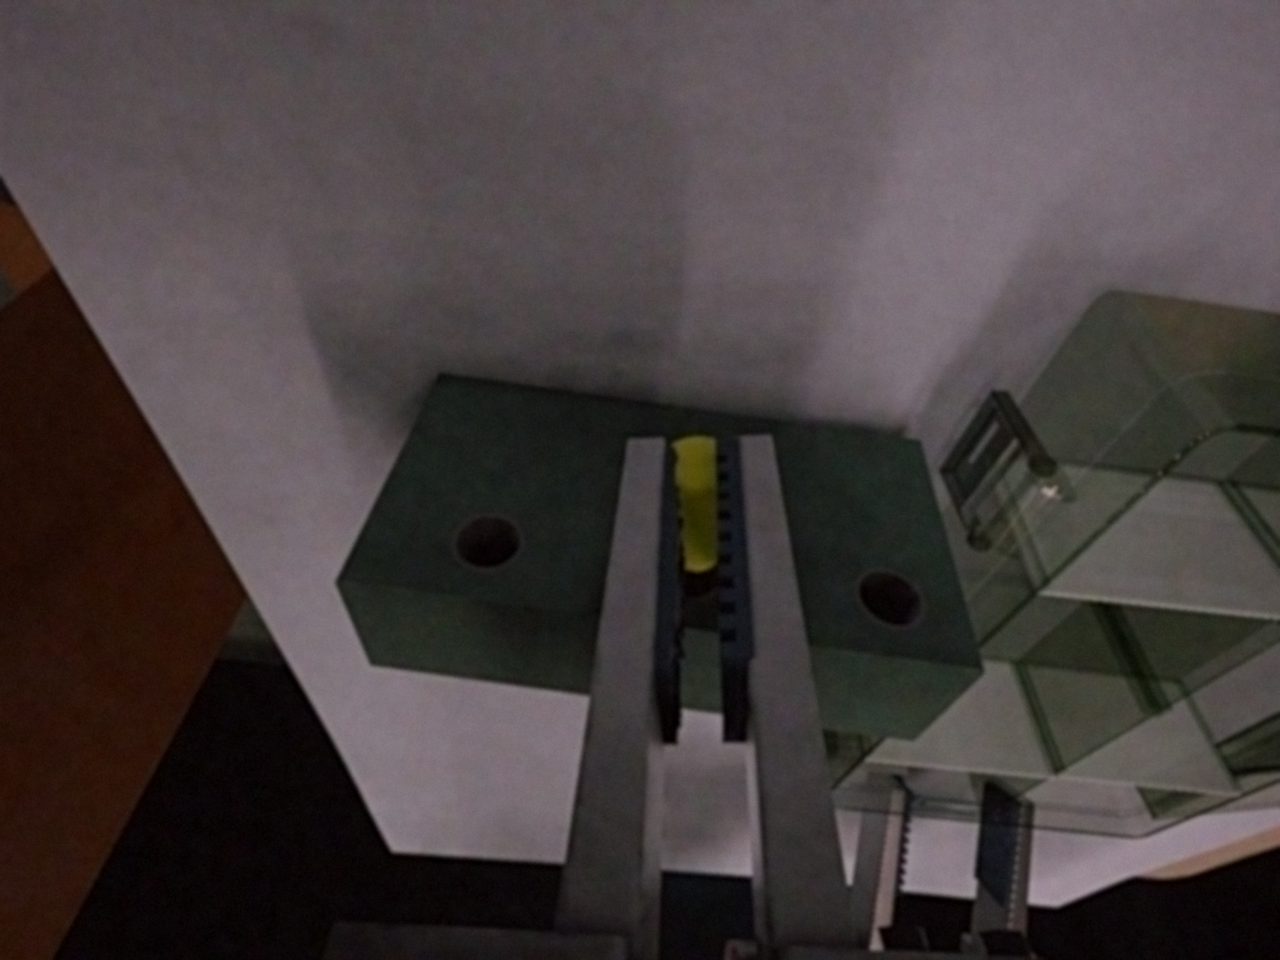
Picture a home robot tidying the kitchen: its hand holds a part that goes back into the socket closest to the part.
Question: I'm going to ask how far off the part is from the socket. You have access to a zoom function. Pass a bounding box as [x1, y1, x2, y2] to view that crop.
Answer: [640, 440, 850, 650]
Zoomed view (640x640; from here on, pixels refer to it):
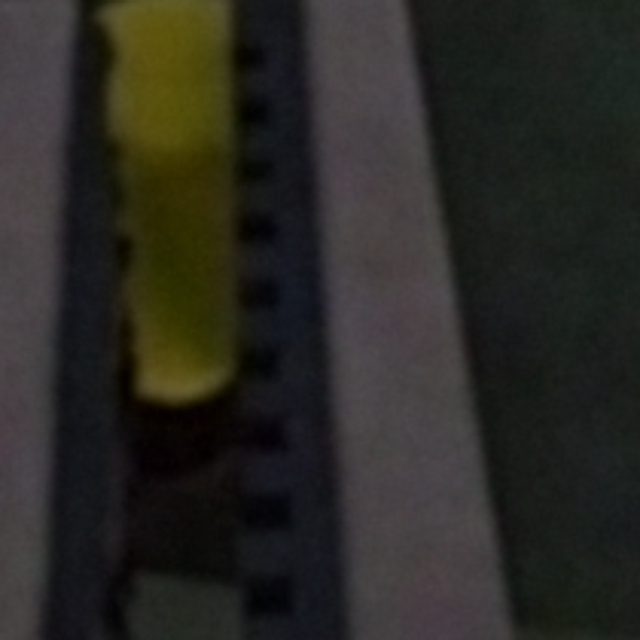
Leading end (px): (170, 359)
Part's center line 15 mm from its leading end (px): (177, 186)
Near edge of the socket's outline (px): (129, 474)
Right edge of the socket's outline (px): (245, 422)
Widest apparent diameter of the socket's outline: 195 px
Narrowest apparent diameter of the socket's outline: 157 px
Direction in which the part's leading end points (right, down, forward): [0.03, 0.73, 0.68]
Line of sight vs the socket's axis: 36°
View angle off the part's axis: 41°
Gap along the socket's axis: 0.38 cm
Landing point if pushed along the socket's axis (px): (161, 395)
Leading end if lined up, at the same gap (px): (160, 359)

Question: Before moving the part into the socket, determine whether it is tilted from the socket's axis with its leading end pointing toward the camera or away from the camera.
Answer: Toward

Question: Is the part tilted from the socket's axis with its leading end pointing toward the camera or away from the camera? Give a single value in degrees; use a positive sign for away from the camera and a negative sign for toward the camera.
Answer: -2

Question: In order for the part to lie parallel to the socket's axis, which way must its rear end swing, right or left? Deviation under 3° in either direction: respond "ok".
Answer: Right

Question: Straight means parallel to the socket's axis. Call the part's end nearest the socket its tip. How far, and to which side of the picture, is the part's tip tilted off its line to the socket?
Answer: 8° to the right

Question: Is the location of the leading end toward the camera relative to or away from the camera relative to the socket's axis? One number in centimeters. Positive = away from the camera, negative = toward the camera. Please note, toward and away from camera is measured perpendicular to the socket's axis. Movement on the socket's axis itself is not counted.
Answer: 0.02
